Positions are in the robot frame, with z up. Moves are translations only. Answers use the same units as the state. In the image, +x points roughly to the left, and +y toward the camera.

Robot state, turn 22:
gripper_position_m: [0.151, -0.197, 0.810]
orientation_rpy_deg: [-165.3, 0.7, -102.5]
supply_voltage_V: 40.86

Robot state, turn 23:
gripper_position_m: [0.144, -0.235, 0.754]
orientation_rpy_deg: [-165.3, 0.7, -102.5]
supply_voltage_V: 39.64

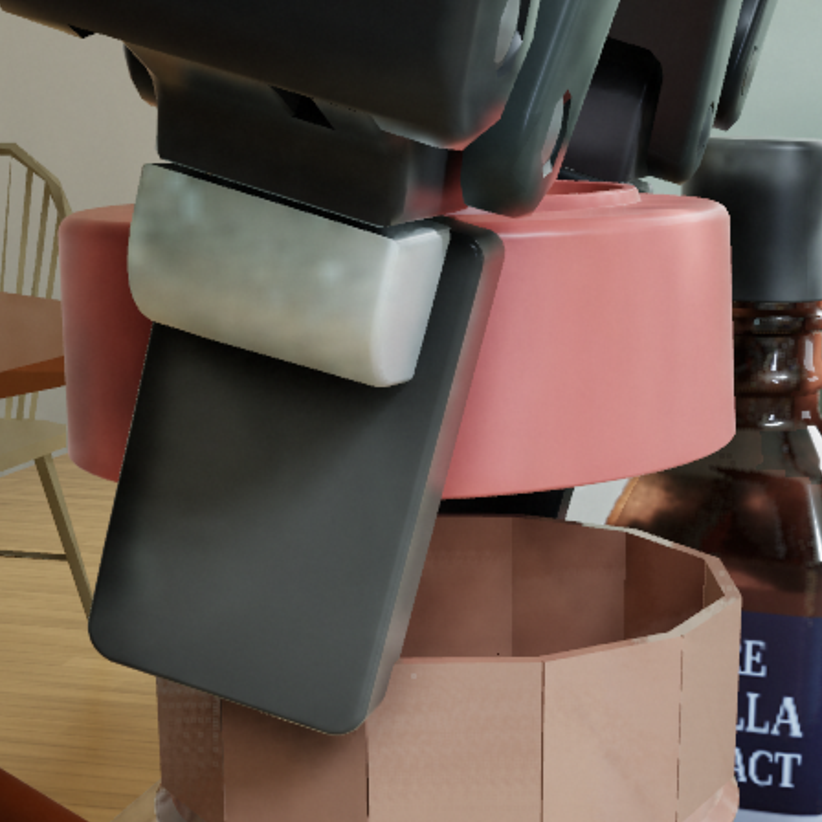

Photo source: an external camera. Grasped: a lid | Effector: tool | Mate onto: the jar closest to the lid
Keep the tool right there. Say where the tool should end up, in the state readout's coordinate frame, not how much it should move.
[0.144, -0.235, 0.754]
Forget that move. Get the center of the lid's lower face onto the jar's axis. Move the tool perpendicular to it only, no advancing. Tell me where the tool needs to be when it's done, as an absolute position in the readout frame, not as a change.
[0.140, -0.231, 0.754]
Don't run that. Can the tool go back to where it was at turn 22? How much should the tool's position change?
[0.007, 0.038, 0.056]
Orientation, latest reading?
[-165.3, 0.7, -102.5]
